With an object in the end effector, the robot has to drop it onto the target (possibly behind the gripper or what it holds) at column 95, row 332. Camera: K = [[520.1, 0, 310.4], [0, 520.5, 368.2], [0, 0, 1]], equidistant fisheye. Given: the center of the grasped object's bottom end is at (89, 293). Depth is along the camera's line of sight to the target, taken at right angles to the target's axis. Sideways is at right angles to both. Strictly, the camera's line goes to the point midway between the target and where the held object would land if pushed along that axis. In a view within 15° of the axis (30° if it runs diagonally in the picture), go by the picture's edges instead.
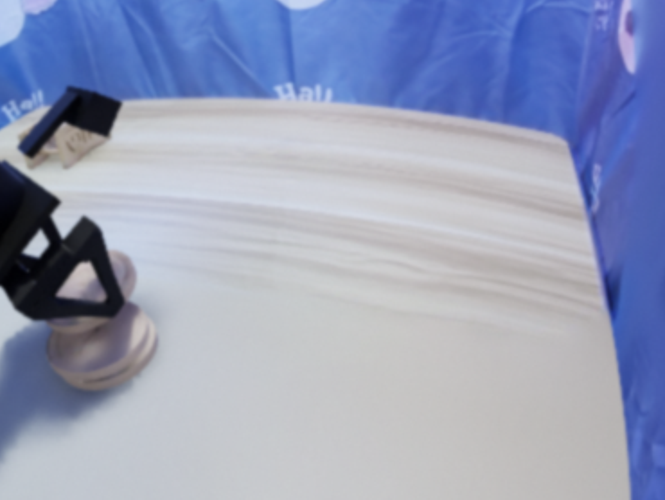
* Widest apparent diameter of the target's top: 107 px
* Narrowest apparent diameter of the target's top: 66 px
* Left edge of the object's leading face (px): (45, 319)
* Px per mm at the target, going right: 1.4
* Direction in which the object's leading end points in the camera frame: [0.13, 0.58, 0.80]
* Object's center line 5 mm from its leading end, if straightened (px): (87, 288)
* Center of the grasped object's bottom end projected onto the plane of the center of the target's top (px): (95, 307)
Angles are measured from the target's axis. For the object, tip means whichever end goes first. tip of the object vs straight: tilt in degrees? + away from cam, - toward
+4°
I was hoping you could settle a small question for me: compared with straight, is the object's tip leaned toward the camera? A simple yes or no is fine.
No
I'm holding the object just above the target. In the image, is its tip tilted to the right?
Yes
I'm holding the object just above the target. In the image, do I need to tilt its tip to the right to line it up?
No
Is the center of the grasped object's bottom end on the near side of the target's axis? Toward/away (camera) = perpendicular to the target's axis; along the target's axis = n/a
No
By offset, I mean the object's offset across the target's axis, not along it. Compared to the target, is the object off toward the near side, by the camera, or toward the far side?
Toward the far side, 30.2 mm.
